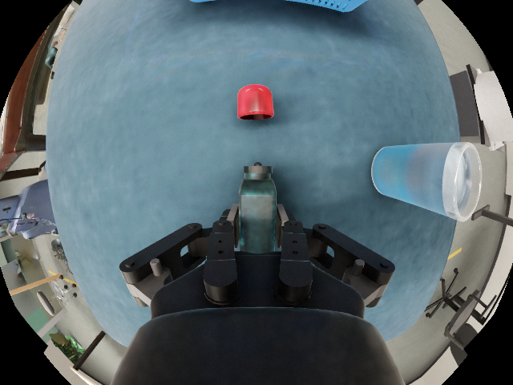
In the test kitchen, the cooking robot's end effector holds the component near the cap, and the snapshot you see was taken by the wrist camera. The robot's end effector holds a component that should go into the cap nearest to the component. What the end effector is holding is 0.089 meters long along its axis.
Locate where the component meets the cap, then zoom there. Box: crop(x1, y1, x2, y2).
crop(180, 80, 380, 280)
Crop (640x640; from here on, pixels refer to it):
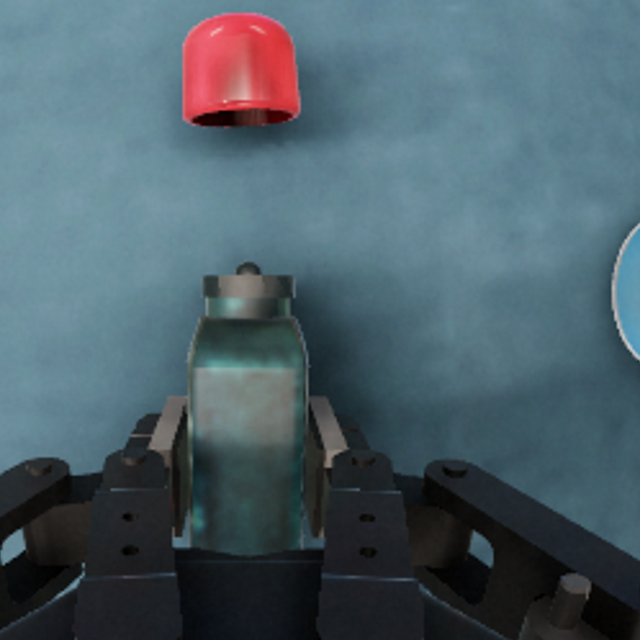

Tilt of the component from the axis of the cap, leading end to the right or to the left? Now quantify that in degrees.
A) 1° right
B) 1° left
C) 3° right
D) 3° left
C

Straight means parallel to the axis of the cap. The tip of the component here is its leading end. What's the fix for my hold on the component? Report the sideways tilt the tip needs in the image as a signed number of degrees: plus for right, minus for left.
-3°

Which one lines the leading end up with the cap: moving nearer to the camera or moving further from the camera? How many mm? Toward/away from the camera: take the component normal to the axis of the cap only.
Unclear from this view: somewhere between 8.0 mm nearer and 7.0 mm further. A closer look or another angle would help.

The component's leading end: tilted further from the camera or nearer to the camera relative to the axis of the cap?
further

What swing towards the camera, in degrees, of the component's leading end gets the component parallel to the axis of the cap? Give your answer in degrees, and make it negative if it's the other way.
7

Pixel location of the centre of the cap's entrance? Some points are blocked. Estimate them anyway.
(242, 118)

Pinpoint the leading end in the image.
(248, 261)

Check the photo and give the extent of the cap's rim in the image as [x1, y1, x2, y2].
[192, 108, 292, 126]

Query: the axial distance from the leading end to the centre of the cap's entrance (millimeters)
35.6 mm

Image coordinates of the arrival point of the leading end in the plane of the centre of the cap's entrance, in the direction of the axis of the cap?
(241, 120)

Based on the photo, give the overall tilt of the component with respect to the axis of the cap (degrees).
7°
